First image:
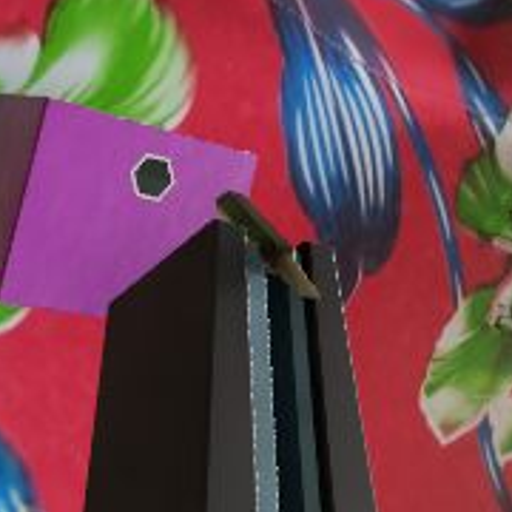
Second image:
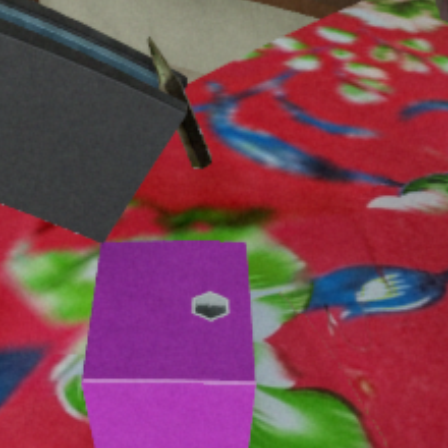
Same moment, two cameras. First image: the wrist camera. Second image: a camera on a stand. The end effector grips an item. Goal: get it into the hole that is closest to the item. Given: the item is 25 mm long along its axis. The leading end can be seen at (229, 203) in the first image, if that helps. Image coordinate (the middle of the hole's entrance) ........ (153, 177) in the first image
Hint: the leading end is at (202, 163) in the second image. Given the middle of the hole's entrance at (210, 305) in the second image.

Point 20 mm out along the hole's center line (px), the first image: (214, 191)
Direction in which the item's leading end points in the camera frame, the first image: [-0.33, -0.32, 0.89]
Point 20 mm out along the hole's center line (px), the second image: (210, 228)
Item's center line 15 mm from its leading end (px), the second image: (172, 90)
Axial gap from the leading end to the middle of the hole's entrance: 31 mm
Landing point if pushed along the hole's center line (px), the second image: (204, 290)
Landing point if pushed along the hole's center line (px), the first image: (128, 178)
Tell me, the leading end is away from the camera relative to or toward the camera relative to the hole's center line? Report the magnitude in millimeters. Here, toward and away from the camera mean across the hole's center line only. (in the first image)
Toward, 5 mm
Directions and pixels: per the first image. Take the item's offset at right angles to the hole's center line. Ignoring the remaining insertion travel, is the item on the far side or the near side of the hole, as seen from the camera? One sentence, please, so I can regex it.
It is on the near side.
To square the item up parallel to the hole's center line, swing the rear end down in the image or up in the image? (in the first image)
Up
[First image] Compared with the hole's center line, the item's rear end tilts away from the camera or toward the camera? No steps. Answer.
Toward
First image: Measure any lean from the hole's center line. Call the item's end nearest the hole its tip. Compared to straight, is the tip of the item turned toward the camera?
No
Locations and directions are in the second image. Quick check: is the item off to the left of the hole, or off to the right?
It's off to the left.
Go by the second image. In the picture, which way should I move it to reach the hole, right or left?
right
